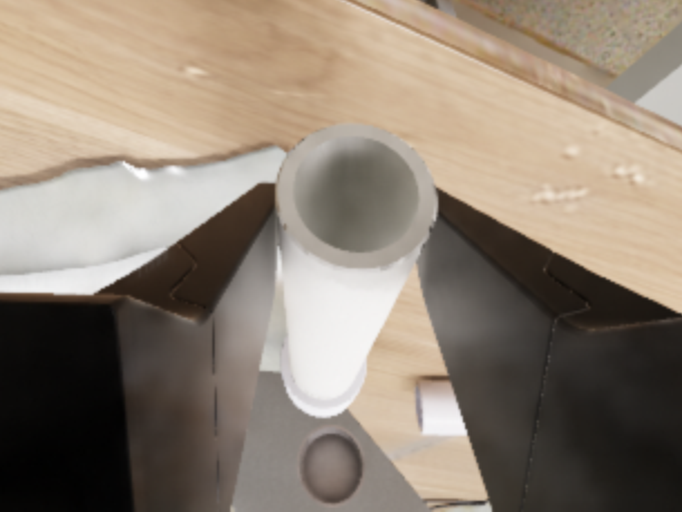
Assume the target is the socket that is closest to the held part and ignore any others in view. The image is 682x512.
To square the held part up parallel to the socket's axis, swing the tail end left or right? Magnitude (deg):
5° left
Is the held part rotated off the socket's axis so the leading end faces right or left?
Left
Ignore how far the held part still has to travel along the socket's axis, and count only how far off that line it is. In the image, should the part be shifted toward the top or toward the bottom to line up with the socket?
Toward the bottom
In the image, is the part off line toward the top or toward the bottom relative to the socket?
Toward the top
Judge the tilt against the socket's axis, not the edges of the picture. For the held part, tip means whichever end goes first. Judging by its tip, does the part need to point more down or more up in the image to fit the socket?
down
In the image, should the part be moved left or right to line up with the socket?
Left
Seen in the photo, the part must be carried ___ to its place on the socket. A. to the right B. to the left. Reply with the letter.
B
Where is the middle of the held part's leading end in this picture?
(321, 371)
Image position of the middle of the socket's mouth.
(330, 464)
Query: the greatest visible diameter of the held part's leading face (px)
87
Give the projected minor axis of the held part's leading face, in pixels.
77
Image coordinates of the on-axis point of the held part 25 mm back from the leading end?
(323, 361)
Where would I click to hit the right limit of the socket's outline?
(362, 463)
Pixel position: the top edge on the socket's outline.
(329, 427)
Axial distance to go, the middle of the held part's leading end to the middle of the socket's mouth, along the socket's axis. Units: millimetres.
Can't tell exactly when looking along the axis: roughly 92 to 128 mm. A look from the side would settle it.
